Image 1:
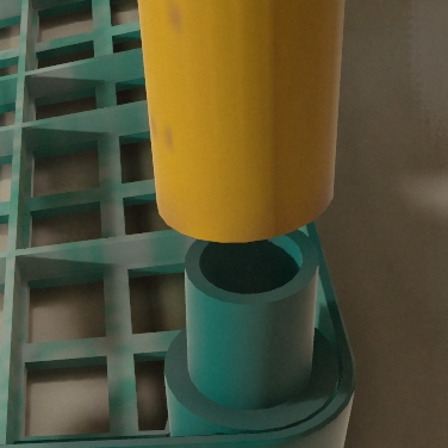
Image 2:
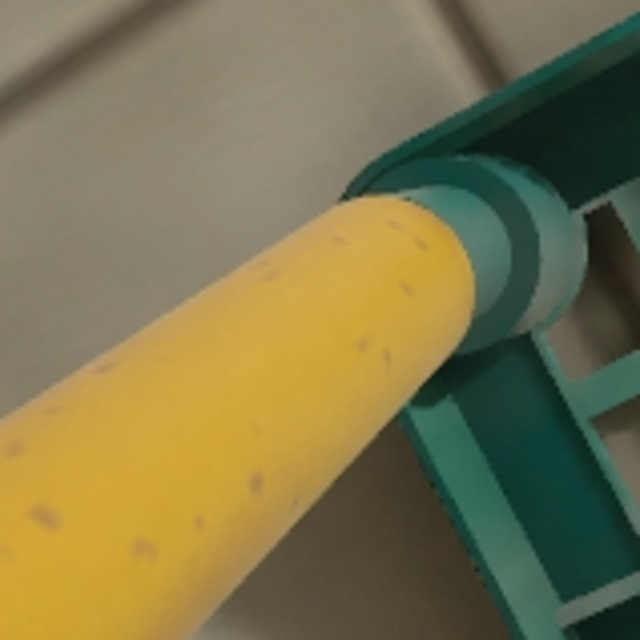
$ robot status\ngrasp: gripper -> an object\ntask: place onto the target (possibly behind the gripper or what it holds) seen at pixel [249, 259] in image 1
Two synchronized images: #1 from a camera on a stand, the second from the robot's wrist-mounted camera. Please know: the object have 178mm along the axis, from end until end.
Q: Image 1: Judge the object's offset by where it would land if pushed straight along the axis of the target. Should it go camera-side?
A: Yes.
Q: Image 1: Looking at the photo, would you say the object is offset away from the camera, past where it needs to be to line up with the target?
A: Yes
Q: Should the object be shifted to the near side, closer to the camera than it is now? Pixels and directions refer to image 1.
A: Yes
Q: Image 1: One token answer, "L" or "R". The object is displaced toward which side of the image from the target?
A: L
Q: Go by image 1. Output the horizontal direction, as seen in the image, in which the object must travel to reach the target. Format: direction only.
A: right
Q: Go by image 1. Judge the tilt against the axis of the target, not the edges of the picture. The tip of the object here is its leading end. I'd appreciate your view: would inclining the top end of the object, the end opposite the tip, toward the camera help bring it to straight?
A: Yes
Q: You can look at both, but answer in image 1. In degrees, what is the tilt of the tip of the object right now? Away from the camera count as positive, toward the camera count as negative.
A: -7°
